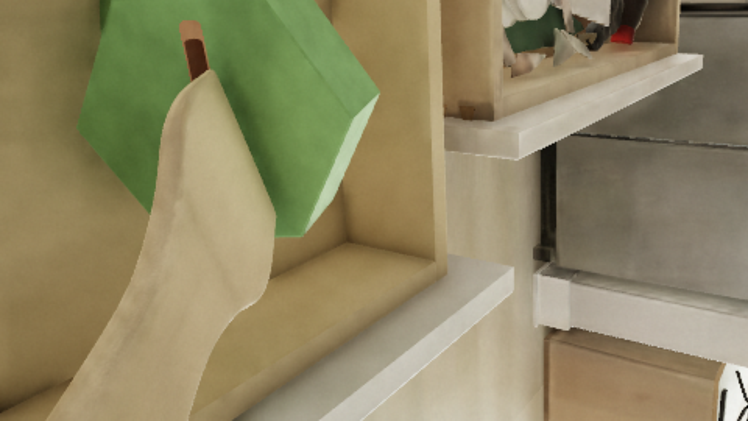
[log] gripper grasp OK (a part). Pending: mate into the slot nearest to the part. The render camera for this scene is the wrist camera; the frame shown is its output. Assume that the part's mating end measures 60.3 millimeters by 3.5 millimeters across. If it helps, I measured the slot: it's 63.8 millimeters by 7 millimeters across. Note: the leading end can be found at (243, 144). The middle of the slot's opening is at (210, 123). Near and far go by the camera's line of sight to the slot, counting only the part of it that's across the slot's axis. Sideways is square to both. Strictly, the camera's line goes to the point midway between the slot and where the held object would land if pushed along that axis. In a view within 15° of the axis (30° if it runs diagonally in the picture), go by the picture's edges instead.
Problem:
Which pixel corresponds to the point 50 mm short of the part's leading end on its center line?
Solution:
(224, 187)

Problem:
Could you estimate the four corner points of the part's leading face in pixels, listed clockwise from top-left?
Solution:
(208, 75), (217, 72), (275, 208), (267, 211)

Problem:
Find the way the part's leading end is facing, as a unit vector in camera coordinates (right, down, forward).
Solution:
[-0.23, -0.25, 0.94]

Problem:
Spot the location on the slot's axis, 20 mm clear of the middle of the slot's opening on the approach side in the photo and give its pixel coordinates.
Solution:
(181, 141)

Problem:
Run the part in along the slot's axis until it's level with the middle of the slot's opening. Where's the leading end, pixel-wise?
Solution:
(248, 140)

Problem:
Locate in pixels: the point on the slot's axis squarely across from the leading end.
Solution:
(204, 127)

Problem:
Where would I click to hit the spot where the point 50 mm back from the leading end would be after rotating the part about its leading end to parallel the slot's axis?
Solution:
(167, 199)

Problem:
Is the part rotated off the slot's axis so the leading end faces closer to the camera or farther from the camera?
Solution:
Farther

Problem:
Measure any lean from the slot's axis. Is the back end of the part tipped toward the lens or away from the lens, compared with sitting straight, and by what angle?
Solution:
Toward the lens, 18°

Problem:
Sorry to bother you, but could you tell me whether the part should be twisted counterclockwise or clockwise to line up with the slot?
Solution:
Clockwise

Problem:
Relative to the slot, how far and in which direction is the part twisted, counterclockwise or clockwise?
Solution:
It's twisted 12° counterclockwise.

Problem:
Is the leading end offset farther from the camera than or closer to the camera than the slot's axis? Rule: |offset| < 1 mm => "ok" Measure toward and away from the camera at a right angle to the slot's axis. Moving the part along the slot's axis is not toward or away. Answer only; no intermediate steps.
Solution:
Closer
